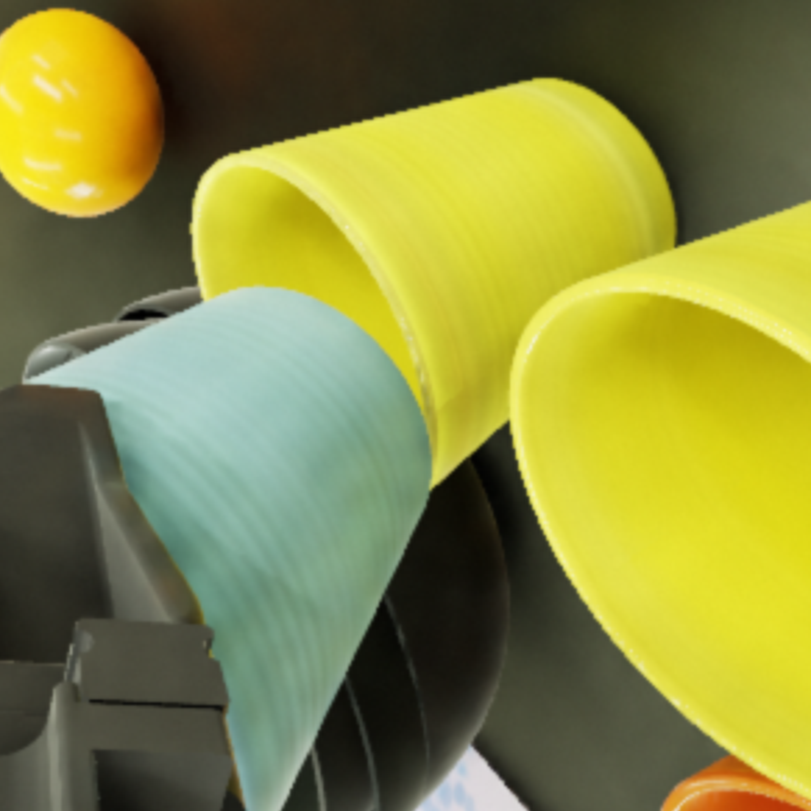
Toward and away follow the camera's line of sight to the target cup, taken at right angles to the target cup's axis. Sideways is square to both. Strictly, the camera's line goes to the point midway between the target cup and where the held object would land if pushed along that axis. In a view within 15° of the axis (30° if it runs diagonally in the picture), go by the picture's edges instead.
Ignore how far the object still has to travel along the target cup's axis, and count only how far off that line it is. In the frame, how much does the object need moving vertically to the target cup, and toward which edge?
14.2 mm, toward the top edge
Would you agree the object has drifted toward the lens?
Yes
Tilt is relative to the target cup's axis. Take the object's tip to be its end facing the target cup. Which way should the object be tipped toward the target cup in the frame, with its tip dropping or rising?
dropping
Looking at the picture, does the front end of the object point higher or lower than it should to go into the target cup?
higher
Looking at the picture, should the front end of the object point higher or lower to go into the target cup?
lower
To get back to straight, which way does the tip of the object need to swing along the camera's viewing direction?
Toward the camera
